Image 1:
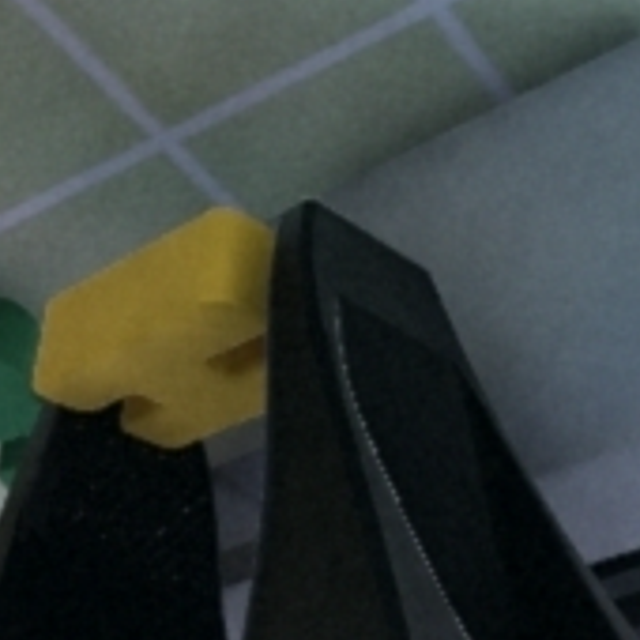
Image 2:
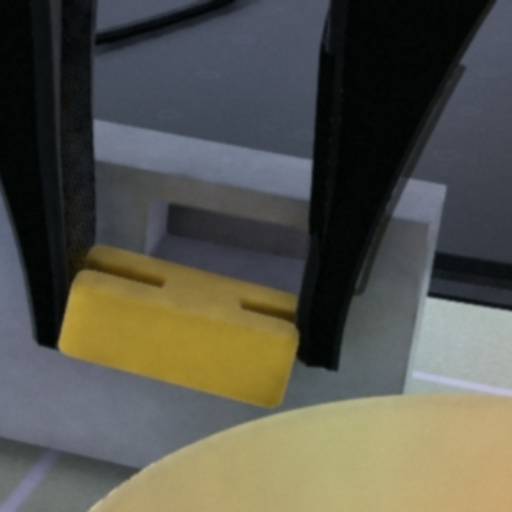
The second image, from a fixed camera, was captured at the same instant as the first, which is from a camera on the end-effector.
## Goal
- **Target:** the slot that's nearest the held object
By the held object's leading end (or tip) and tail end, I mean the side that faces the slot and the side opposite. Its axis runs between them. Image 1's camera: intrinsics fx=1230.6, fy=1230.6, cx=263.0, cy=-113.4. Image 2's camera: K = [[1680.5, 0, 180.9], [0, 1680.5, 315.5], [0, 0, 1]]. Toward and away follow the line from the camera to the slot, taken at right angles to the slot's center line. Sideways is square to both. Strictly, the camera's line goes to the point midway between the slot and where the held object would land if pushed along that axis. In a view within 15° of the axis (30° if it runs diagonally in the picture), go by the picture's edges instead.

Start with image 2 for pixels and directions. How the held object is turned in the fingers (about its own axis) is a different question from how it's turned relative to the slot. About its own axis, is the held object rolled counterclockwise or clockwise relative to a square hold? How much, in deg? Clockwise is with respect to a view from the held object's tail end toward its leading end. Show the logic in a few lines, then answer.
Across its leading end, its midline runs from (88, 273) to (294, 327)
Square in the fingers, that would run from (85, 293) to (298, 308)
So it's rolled about 11° clockwise
So: 11° clockwise

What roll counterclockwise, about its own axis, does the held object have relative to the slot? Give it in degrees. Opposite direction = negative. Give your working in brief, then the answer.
Across its leading end, its midline runs from (88, 273) to (294, 327)
Matched to the slot, that would run from (86, 285) to (297, 316)
So it's rolled about 7° clockwise
So: -7

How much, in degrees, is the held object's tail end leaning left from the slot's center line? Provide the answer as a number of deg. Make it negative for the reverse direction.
-5

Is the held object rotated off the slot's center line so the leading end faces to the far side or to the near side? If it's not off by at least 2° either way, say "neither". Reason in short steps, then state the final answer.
If it were straight, the held object would be seen about 29° from end-on
It's seen about 19° from end-on
Its tail end leans 29 - 19 = 10° to the near side, so its leading end points to the far side
So: far side

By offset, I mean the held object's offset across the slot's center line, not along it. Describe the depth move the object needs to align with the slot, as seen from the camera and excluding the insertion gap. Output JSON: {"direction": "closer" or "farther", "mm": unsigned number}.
{"direction": "closer", "mm": 4.5}

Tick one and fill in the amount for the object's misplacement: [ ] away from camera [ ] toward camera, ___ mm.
Away from camera, 4.5 mm
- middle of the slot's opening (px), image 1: (313, 470)
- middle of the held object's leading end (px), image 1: (267, 368)
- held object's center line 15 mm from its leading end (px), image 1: (170, 323)
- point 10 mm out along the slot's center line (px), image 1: (263, 429)
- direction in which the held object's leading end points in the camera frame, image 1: [0.73, 0.51, 0.45]
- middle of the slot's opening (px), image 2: (249, 252)
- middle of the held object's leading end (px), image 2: (191, 300)
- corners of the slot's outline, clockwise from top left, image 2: (149, 198), (360, 239), (349, 306), (143, 264)
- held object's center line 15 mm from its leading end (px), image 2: (181, 332)
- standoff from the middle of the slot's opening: 16.1 mm
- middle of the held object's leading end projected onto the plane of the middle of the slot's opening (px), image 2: (216, 260)
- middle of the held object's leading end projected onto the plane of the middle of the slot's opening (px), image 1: (347, 436)

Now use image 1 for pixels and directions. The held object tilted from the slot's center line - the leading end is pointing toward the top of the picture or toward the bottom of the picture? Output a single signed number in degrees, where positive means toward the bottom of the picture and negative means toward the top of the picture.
-12
